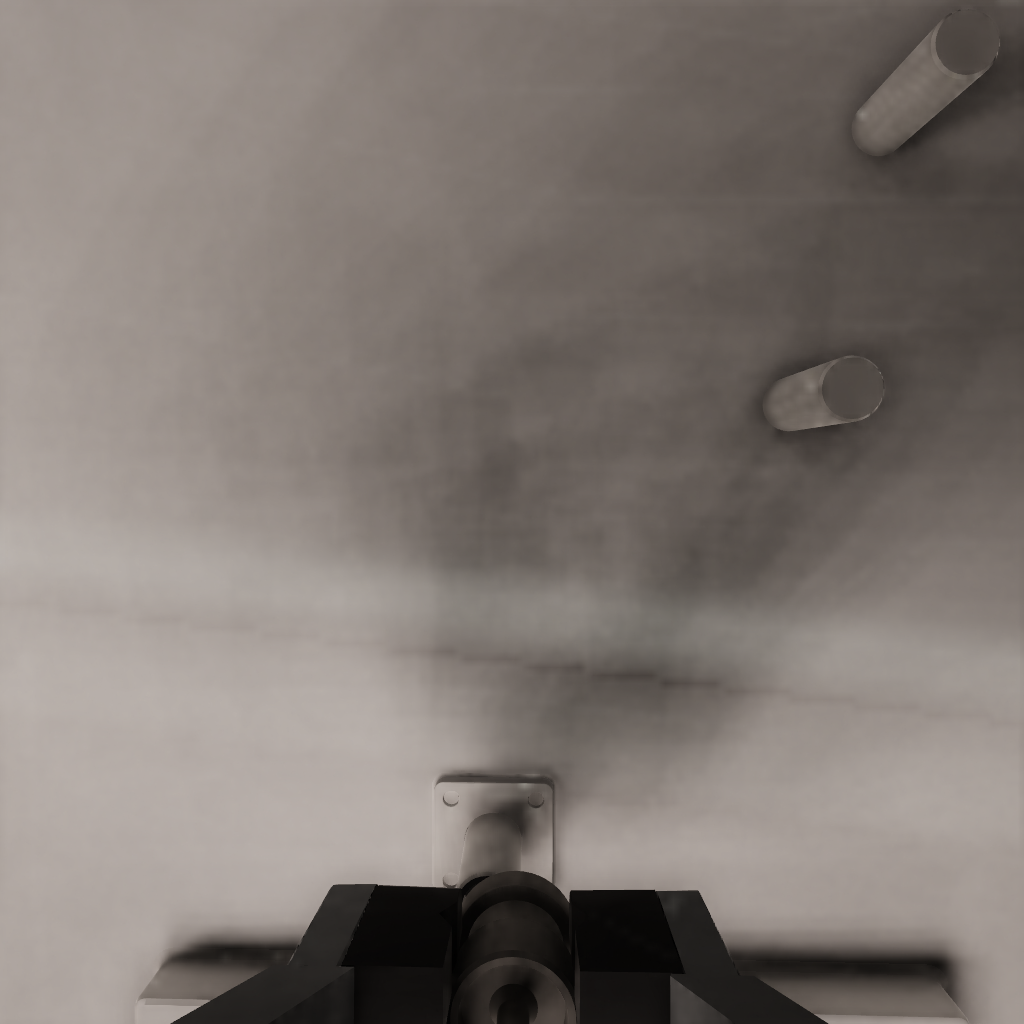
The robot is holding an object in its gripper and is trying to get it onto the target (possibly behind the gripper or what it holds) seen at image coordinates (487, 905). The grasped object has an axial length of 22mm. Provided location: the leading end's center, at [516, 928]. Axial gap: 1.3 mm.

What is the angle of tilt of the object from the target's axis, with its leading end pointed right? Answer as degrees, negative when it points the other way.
0
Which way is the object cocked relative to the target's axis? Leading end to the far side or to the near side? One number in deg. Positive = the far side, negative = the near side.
3
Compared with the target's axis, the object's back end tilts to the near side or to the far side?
near side
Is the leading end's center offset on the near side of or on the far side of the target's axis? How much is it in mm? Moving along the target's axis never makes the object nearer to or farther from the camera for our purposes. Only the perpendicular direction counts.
far side, 2 mm
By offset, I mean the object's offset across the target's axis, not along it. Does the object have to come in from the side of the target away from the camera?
Yes
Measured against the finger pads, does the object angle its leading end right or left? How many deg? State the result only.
0 degrees
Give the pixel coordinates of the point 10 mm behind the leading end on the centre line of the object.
[514, 985]
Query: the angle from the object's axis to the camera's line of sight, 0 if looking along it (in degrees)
31 degrees
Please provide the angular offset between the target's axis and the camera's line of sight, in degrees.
34 degrees
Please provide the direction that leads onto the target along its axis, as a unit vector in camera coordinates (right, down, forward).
[0.02, -0.06, 1.00]
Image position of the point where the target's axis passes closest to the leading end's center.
[486, 912]
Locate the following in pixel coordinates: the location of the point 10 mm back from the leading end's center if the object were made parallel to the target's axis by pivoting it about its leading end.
[514, 990]
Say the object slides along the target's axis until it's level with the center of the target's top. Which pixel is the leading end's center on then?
[516, 921]
